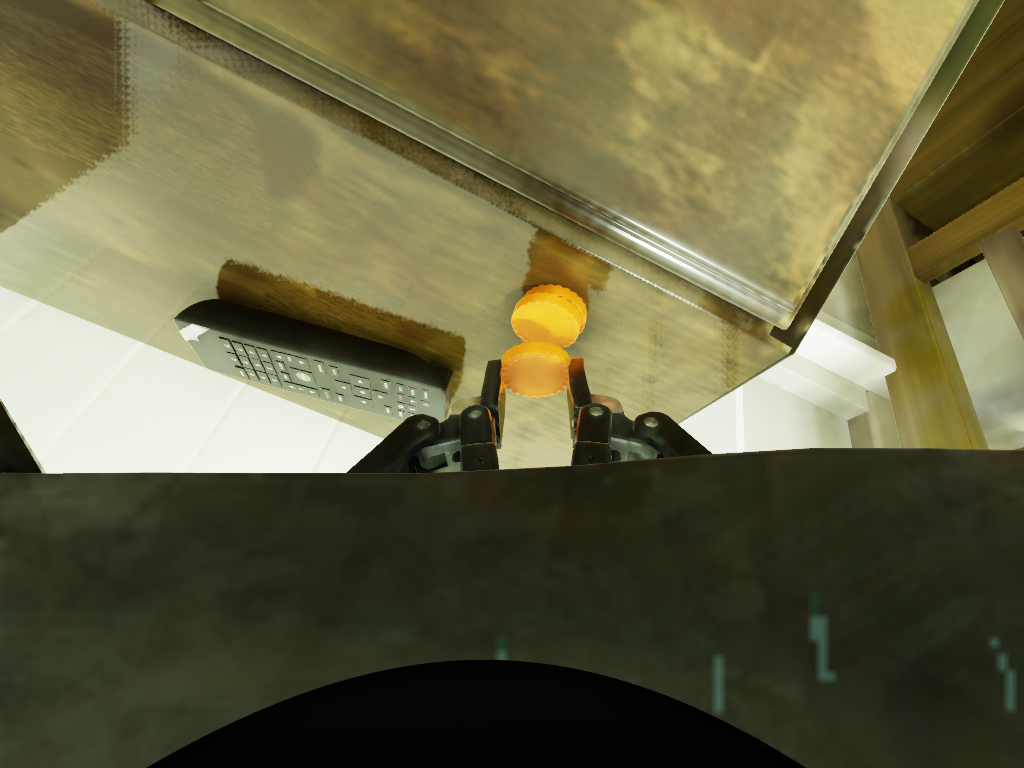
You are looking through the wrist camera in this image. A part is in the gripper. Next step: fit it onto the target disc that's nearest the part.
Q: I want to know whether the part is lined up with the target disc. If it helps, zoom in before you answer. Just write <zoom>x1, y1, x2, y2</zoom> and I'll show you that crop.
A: <zoom>470, 240, 630, 400</zoom>
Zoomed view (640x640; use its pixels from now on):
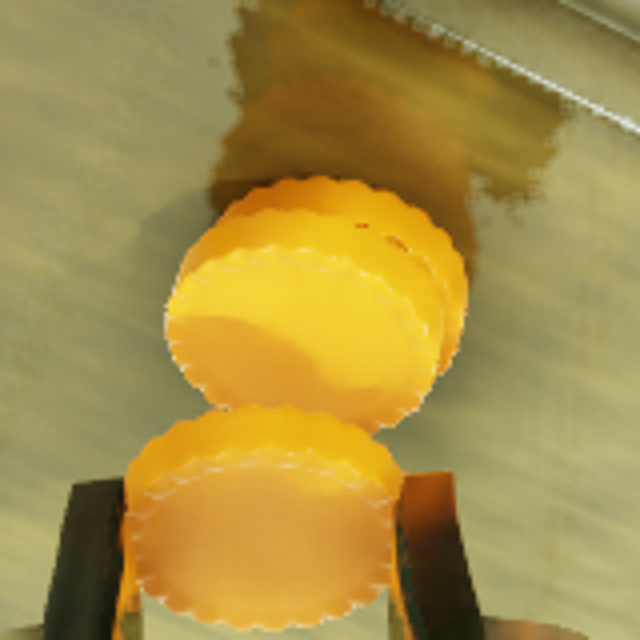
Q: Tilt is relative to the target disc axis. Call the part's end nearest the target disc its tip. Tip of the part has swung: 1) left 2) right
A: 1
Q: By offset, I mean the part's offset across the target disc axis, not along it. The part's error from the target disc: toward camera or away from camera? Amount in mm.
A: Away from camera, 4.2 mm.
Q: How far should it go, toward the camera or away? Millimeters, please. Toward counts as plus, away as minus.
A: +4.2 mm
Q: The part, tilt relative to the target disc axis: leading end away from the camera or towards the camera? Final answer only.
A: away
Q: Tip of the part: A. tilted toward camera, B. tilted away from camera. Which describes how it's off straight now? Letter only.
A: B
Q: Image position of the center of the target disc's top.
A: (298, 351)
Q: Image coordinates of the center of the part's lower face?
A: (263, 499)
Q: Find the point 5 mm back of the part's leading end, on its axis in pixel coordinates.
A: (263, 534)
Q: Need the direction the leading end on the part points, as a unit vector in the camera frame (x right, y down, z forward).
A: [0.03, -0.79, 0.61]
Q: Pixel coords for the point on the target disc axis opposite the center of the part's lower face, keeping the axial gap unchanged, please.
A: (263, 475)
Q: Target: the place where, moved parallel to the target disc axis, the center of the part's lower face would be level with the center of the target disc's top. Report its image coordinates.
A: (297, 376)
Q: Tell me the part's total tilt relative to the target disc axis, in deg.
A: 13
